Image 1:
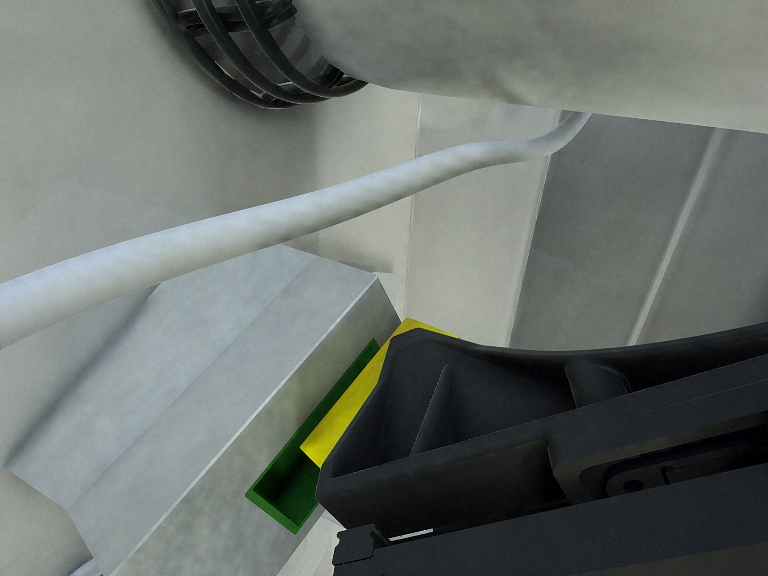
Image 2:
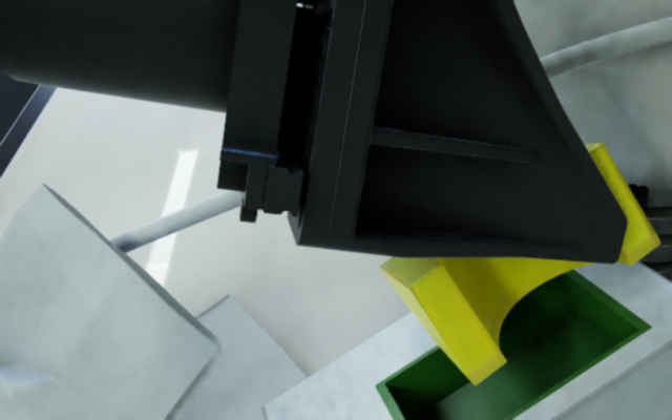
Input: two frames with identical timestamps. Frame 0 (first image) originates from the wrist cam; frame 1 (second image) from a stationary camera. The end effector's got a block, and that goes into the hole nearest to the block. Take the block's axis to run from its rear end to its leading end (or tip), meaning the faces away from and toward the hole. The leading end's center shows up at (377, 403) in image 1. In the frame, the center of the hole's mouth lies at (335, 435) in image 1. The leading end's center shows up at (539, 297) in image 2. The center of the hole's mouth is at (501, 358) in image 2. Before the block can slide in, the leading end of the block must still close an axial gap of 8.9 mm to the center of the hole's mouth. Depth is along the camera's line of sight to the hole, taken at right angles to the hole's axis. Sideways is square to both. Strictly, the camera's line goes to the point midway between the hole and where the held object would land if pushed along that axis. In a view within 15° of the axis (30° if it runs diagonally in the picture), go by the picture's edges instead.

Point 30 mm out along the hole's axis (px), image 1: (392, 473)
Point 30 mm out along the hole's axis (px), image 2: (465, 283)
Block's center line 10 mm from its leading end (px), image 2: (521, 270)
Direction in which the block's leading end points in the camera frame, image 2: [0.56, 0.79, 0.24]
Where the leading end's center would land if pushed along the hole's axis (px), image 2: (547, 318)
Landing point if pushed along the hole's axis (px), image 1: (361, 394)

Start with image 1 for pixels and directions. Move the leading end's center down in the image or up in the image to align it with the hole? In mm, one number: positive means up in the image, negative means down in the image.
-18.1

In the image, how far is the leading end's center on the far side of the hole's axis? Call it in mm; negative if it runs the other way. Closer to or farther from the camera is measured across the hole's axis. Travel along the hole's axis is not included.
1.0

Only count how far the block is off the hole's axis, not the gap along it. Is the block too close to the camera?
No.

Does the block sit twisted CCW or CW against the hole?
It sits twisted 2° CCW.

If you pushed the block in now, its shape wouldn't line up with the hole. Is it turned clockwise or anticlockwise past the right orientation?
It's turned anticlockwise past it.

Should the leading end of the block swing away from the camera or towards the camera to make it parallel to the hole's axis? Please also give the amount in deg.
Towards, 15°

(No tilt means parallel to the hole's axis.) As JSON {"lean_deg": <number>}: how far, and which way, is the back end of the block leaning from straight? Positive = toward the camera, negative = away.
{"lean_deg": 15}

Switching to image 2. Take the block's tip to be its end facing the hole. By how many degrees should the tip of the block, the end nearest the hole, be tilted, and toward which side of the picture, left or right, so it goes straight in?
8° to the left

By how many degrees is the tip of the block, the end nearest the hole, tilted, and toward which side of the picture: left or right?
8° to the right
